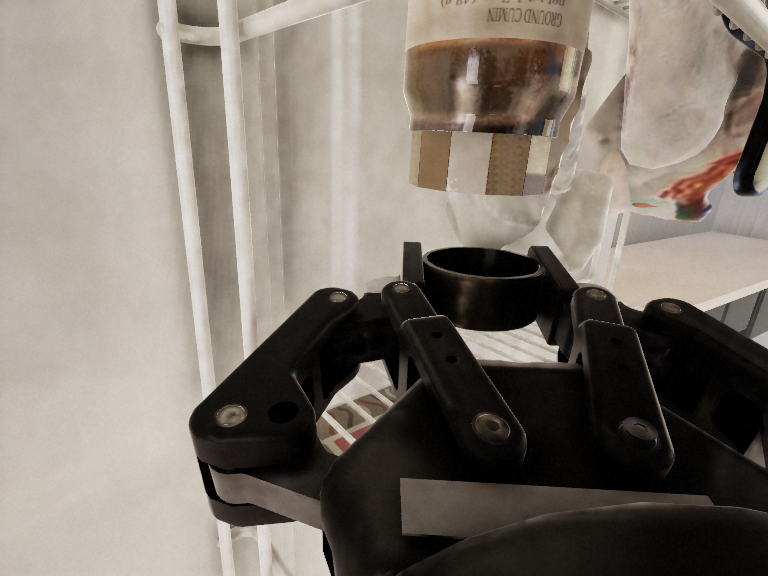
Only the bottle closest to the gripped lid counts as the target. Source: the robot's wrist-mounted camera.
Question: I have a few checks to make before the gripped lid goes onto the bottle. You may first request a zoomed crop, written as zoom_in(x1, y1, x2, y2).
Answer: zoom_in(360, 80, 620, 340)
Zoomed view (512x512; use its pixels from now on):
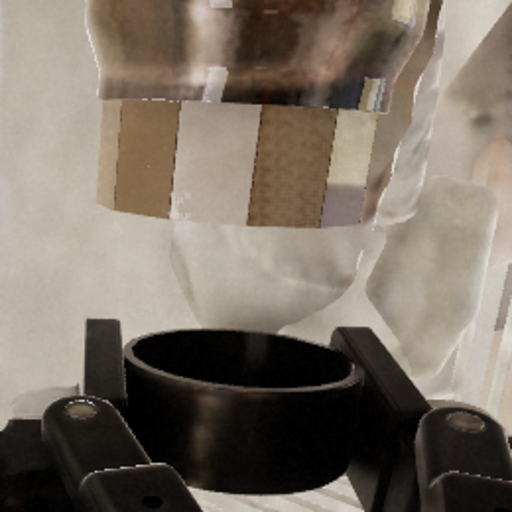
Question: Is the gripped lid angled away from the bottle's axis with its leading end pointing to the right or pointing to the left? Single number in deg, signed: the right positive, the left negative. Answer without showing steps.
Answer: -1
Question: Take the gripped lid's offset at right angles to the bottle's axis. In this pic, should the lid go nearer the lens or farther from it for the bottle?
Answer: Nearer
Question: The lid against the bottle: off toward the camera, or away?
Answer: away
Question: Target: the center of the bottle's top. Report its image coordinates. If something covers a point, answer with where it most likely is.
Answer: (225, 211)
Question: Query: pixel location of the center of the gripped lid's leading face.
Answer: (240, 355)
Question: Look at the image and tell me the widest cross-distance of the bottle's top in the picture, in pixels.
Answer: 260
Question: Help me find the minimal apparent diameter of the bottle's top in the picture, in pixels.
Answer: 23
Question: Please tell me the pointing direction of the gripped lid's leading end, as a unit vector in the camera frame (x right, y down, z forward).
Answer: [0.03, -0.94, -0.33]
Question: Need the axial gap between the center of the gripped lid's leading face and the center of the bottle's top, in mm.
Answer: 28
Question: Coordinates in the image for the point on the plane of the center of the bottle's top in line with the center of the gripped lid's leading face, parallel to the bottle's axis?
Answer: (260, 202)
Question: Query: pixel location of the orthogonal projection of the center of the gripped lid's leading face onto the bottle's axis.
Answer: (205, 387)
